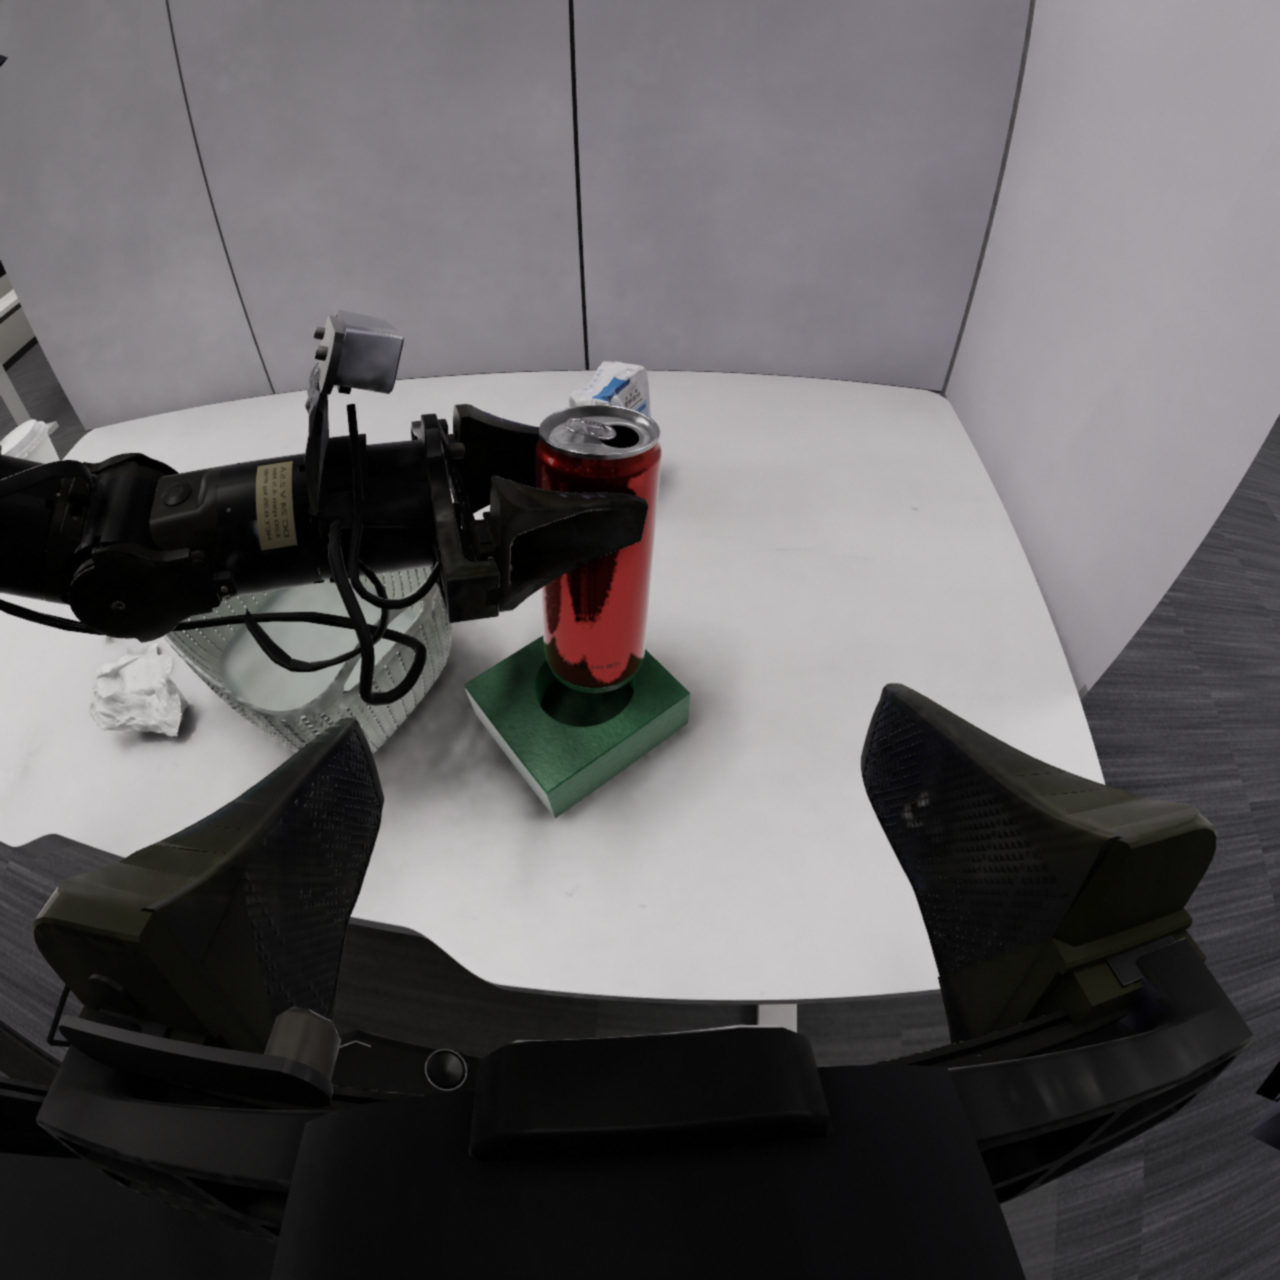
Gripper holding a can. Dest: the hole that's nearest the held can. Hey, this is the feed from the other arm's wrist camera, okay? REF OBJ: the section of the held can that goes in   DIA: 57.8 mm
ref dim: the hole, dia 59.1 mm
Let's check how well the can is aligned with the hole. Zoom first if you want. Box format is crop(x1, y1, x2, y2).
crop(270, 280, 710, 720)
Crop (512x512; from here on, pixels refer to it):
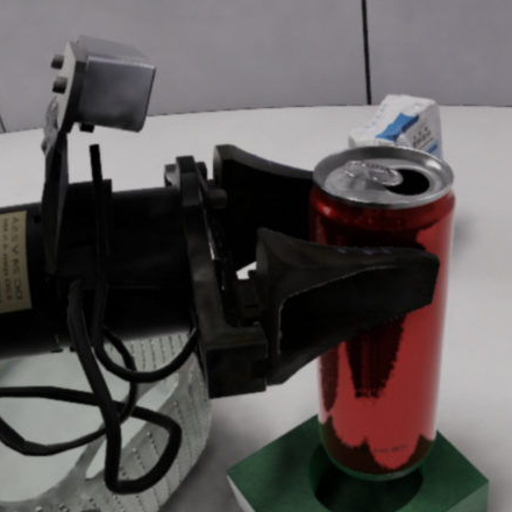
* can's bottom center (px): (377, 443)
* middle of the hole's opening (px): (366, 468)
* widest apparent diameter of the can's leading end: 105 px
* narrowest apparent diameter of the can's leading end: 74 px
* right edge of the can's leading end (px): (429, 439)
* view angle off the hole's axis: 34°
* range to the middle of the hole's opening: 38.1 cm
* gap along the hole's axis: 6 mm
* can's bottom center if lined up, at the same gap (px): (365, 462)
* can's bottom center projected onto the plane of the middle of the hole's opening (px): (378, 449)
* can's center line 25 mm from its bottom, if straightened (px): (373, 412)
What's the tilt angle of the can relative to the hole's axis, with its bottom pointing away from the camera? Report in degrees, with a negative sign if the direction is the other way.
-8
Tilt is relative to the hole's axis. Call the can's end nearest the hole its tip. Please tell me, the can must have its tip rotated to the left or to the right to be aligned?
To the right.
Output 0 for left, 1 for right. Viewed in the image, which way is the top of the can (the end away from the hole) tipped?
1
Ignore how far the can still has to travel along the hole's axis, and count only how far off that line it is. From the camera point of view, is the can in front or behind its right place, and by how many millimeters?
Behind, 11 mm
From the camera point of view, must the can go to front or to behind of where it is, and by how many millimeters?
To front, 11 mm
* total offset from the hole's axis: 13 mm
